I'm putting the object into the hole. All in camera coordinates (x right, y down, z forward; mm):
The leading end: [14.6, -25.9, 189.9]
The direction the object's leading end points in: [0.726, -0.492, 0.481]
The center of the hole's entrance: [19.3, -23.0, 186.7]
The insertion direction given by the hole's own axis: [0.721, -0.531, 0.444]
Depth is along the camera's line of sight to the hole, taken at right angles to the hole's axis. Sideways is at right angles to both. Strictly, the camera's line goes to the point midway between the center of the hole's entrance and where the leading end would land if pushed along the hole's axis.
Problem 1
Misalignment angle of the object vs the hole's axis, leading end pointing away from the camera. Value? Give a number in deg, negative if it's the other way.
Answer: +2

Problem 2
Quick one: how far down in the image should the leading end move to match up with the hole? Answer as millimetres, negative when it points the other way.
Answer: +4.9

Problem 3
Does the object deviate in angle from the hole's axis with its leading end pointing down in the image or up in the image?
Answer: Down

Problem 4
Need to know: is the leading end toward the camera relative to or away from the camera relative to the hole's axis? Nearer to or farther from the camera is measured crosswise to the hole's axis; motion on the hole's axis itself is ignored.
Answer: Away
